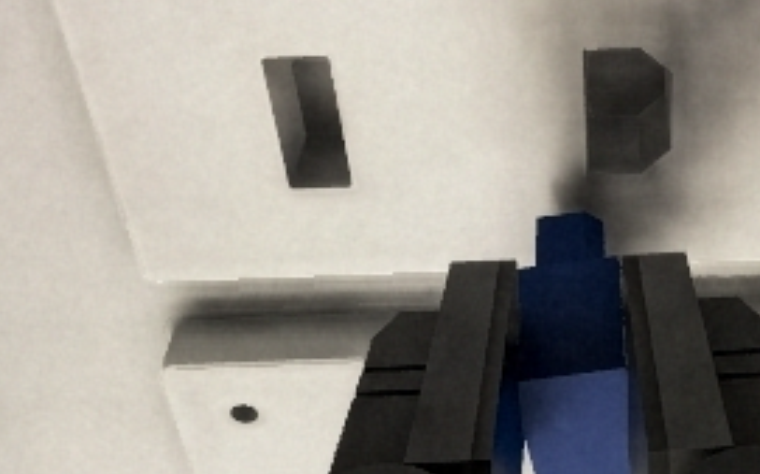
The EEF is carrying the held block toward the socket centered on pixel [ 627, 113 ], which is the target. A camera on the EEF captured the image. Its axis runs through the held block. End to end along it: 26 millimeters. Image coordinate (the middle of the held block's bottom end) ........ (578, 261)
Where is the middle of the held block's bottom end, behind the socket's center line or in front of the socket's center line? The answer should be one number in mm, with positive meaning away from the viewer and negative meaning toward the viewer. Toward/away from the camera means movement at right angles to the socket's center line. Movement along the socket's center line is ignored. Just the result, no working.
+20.6
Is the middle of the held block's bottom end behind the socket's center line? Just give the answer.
yes
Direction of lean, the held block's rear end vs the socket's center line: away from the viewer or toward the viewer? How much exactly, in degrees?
0 degrees
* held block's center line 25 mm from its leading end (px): (582, 430)
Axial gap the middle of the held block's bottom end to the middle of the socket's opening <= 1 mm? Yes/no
no
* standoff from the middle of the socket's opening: 3.4 mm
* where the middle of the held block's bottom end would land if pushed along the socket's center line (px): (578, 242)
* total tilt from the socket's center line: 1 degree
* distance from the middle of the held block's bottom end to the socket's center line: 21.5 mm
